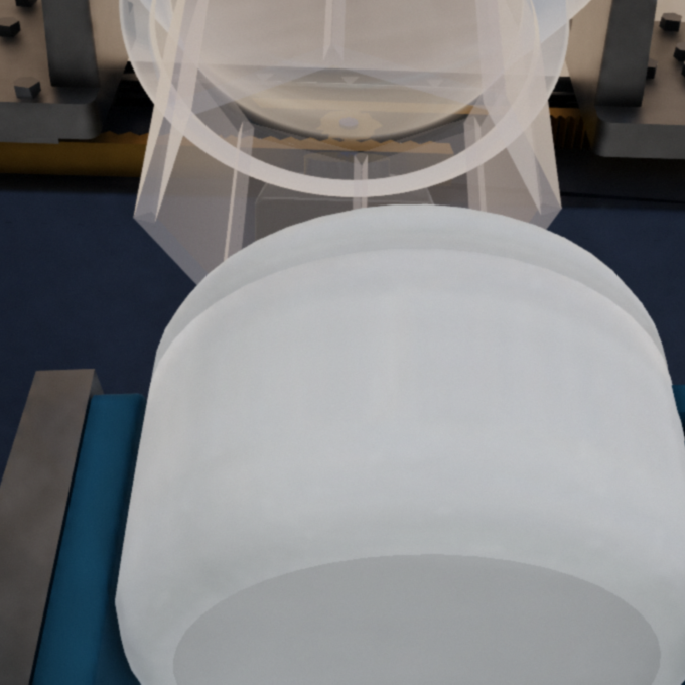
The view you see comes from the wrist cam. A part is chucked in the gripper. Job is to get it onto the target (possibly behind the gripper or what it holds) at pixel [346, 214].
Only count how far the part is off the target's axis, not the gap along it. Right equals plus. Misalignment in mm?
4.2 mm
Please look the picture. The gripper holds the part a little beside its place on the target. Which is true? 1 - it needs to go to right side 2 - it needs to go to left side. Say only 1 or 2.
2
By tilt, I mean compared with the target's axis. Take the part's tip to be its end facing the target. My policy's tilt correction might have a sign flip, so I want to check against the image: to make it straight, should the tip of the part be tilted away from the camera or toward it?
The tip should be tilted toward the camera.
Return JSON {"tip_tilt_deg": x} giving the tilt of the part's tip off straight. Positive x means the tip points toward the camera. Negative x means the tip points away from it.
{"tip_tilt_deg": -5}
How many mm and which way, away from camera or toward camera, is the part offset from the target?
7.9 mm away from the camera.
